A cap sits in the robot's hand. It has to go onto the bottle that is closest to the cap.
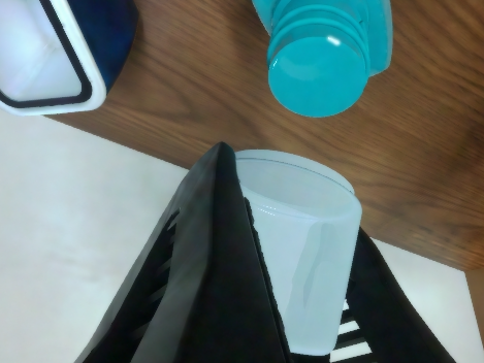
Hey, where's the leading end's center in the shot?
(288, 183)
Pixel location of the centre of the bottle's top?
(316, 84)
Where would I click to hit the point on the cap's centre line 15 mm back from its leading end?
(271, 247)
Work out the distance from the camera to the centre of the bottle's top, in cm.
9.1 cm
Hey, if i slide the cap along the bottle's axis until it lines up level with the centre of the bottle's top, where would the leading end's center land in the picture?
(297, 95)
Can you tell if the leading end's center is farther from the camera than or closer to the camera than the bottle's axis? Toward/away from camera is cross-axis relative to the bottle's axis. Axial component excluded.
Farther
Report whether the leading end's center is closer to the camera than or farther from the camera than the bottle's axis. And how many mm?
Farther, 4.5 mm
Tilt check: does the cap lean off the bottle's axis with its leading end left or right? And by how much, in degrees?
Right, 9°
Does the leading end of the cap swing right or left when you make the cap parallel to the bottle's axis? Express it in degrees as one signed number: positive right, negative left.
-9
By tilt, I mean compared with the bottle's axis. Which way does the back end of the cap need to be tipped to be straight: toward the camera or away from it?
The back end needs to be tipped toward the camera.
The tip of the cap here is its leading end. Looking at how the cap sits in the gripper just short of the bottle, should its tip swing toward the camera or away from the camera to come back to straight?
Its tip should swing 12° away from the camera.
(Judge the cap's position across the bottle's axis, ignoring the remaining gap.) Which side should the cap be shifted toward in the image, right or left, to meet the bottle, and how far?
Right, 4.8 mm
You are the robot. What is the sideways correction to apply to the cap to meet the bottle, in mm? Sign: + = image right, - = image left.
+4.8 mm
